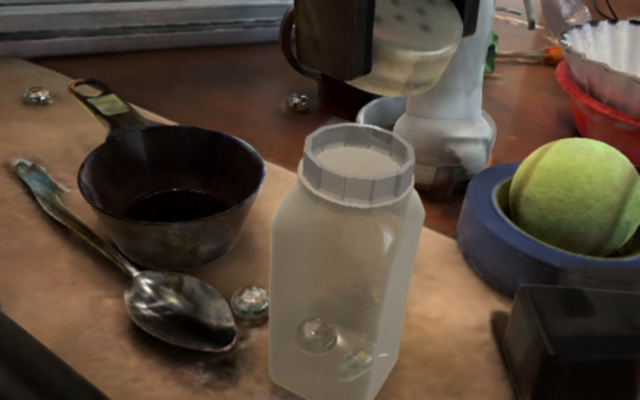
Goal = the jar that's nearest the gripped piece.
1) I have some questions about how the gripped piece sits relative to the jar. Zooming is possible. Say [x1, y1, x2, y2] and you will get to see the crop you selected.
[170, 0, 490, 320]
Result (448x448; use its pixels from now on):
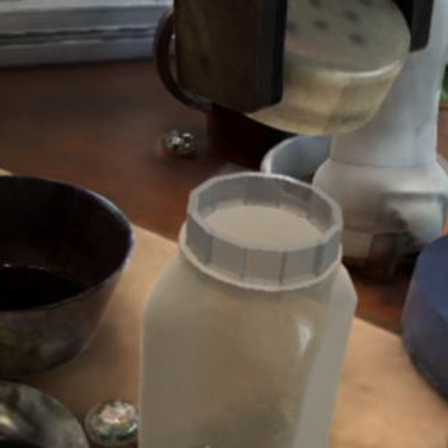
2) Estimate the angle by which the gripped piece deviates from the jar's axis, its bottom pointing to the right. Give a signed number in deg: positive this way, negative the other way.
-13
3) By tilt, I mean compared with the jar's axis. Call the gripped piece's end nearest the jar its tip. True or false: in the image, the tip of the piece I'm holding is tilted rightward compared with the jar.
False
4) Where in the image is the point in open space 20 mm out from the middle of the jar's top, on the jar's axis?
(276, 125)
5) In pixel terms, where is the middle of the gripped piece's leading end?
(286, 69)
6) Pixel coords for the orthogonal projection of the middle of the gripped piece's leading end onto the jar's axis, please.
(283, 72)
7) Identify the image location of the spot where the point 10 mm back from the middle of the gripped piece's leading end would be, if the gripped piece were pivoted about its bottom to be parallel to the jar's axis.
(292, 20)
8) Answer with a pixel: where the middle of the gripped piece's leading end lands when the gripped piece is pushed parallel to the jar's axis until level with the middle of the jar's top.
(268, 204)
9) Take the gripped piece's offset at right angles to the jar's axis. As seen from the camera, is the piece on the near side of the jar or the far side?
far
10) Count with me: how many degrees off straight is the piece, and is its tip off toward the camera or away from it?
14 degrees, away from the camera.
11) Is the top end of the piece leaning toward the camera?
Yes
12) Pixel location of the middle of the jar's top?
(265, 208)
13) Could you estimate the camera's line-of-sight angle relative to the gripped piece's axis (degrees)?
57
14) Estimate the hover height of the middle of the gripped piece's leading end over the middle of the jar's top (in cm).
3.16
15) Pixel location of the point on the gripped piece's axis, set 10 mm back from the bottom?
(303, 28)
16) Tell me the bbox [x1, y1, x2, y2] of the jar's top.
[187, 171, 342, 251]
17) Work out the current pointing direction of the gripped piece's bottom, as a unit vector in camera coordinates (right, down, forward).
[-0.26, 0.61, 0.74]
